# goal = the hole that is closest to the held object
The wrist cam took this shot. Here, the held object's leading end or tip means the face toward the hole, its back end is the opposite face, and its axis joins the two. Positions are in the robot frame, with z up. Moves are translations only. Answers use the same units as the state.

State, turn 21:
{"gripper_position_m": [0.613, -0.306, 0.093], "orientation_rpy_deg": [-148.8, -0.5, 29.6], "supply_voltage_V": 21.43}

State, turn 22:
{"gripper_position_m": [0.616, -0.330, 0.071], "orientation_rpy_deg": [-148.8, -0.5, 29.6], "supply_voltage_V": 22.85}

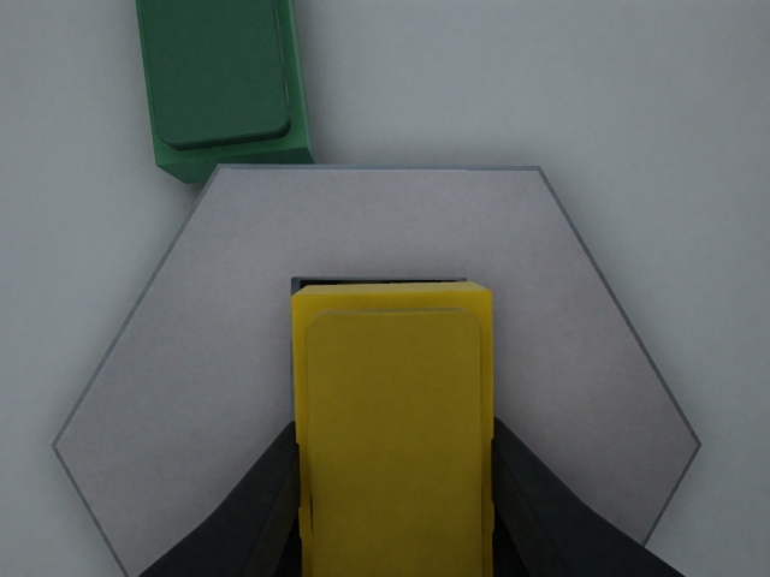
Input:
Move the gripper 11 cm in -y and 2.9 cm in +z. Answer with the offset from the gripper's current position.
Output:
[0.000, -0.110, 0.029]
